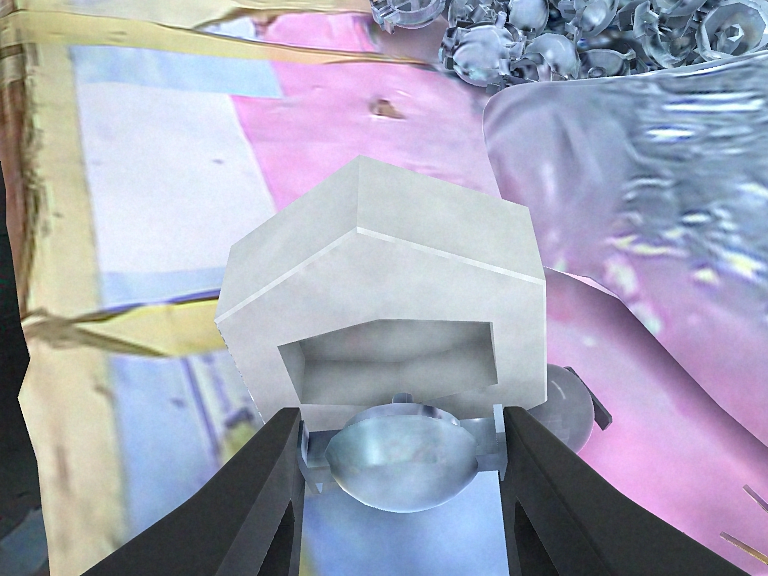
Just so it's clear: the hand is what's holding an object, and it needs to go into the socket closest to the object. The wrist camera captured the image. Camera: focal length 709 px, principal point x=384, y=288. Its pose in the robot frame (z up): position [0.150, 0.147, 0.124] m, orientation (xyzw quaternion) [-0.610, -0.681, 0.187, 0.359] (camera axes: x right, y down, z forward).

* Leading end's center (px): x=403, y=398
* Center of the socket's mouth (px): x=390, y=365
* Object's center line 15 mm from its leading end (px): x=403, y=480
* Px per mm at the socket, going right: 6.1
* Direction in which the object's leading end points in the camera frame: [0.01, -0.73, 0.68]
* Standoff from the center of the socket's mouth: 2.0 mm
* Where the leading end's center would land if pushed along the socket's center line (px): x=402, y=389

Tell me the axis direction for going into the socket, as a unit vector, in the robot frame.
[-1.00, 0.00, 0.00]

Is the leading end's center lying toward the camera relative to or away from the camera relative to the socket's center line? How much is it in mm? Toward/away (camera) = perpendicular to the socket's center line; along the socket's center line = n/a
Away, 6.3 mm

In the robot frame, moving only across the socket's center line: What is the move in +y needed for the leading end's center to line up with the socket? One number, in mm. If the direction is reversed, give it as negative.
-3.6

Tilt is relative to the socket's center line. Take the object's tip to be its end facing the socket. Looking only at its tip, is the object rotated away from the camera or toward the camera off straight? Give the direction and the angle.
Toward the camera, 3°

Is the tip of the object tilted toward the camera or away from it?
toward

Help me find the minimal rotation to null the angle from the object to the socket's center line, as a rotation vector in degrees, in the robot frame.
[0, -3, 0]
